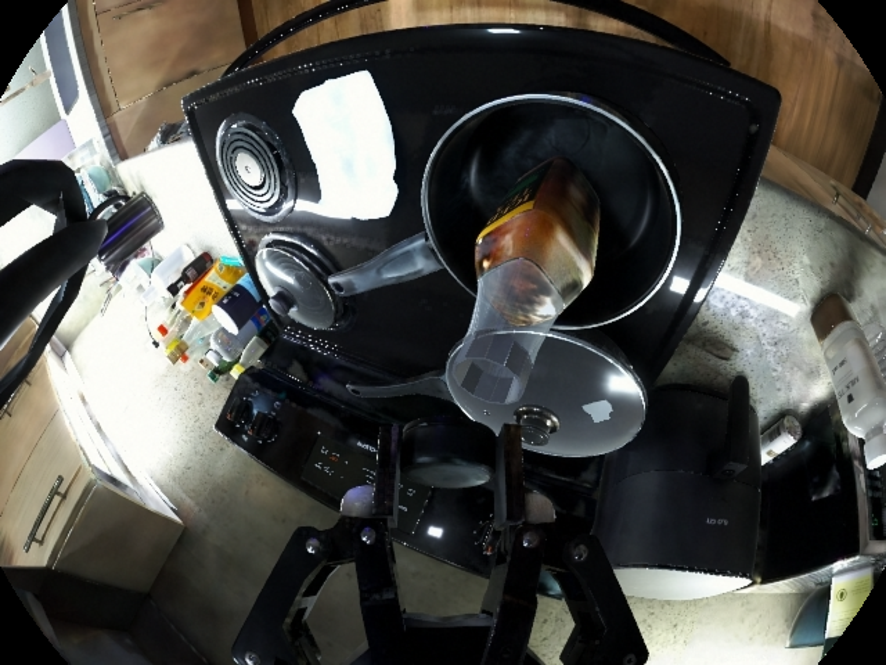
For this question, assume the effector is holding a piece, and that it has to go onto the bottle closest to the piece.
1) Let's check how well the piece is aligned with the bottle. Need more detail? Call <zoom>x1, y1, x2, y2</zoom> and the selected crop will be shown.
<zoom>320, 310, 540, 530</zoom>
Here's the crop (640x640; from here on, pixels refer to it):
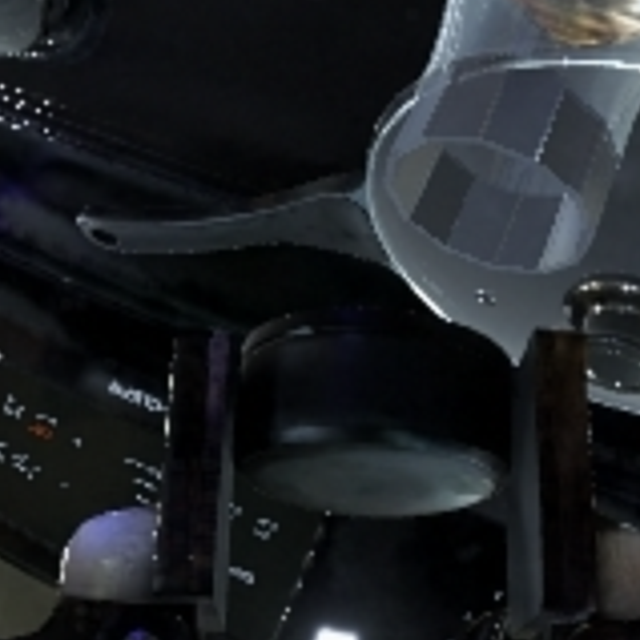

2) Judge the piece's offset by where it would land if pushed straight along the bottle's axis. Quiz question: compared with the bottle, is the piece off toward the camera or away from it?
Away from it

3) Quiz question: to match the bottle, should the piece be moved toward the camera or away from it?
Toward it

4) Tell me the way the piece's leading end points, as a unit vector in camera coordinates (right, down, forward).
[0.05, -0.75, 0.66]

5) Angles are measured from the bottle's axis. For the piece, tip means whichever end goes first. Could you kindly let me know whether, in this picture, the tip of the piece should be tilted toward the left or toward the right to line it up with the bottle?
The tip should be tilted toward the right.

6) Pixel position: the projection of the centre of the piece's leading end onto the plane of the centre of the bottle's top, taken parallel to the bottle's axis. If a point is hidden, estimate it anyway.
(444, 215)

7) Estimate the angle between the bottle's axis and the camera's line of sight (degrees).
58°

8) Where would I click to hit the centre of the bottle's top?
(486, 209)

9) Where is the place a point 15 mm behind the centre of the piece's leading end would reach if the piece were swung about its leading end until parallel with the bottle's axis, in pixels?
(337, 448)

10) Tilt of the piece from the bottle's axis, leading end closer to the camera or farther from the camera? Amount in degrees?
farther, 4°

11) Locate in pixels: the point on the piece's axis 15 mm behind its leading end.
(373, 455)

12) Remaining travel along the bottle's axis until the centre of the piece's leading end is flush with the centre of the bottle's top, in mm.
27.3 mm

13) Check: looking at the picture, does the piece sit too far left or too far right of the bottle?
Too far left
